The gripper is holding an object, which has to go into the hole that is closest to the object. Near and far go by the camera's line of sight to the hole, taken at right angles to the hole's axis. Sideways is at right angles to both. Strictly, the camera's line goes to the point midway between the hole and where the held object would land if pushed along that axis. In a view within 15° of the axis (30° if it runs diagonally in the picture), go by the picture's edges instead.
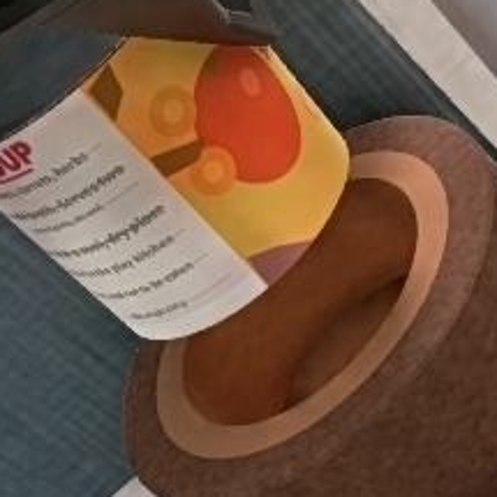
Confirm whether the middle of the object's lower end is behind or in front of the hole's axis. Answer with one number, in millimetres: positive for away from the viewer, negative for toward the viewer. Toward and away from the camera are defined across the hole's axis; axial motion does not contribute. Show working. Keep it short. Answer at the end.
Leading end at (234, 229), hole at (295, 296)
Gap along the axis ≈ 23.7 mm
Pushed straight in, it lands at (305, 294)
Its miss has a component of 6.3 px toward the viewer
Scale that way ≈ 2.39 px/mm
Offset = 6.3 / 2.39 = 2.6 mm
Answer: -2.6
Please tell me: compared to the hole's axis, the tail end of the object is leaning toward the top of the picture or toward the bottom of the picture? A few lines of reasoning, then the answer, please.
Leading end at (234, 229)
50 mm back along its center line: (71, 56)
If it were straight, that would be at (61, 70)
The difference has a component of 17.4 px toward the top of the picture
At about 5.26 px/mm, that's 17.4 / 5.26 = 3.3 mm
Its tail end leans asin(3.3 / 50) = 4° that way, so its leading end points toward the bottom of the picture
Answer: up
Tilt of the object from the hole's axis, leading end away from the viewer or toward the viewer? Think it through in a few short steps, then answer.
If it were straight, the object would be seen about 62° from end-on
It's seen about 64° from end-on
Its tail end leans 64 - 62 = 2° away from the viewer, so its leading end points toward the viewer
Answer: toward
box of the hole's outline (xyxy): [182, 178, 417, 426]
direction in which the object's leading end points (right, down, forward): [0.57, 0.65, 0.50]
